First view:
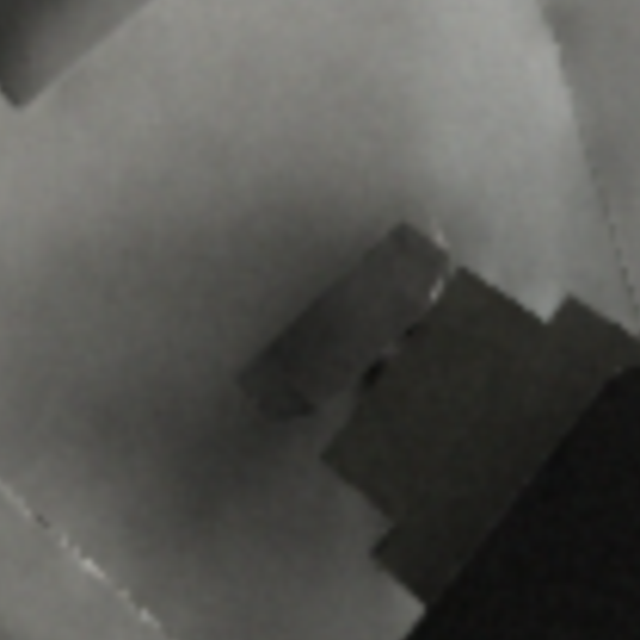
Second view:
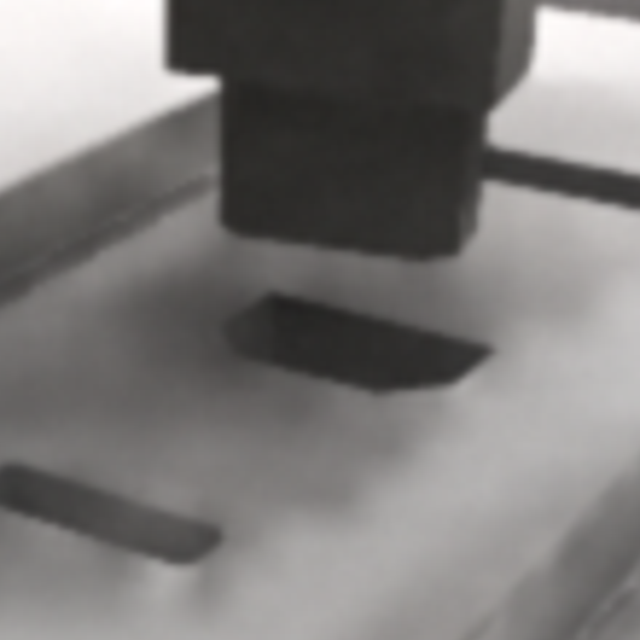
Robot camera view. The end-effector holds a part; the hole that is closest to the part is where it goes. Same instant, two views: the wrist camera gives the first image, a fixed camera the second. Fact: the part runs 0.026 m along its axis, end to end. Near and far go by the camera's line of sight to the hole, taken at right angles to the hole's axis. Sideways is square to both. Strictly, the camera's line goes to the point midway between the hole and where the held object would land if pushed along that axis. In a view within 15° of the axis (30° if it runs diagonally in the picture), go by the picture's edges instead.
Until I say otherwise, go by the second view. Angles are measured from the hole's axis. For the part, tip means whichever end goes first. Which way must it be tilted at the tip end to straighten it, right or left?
right
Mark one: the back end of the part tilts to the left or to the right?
right
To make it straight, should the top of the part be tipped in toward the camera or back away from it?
It should be tipped 4 degrees in toward the camera.
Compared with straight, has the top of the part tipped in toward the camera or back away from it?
It has tipped 4 degrees back away from the camera.
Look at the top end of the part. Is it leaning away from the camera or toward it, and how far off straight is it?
Away from the camera, 4 degrees
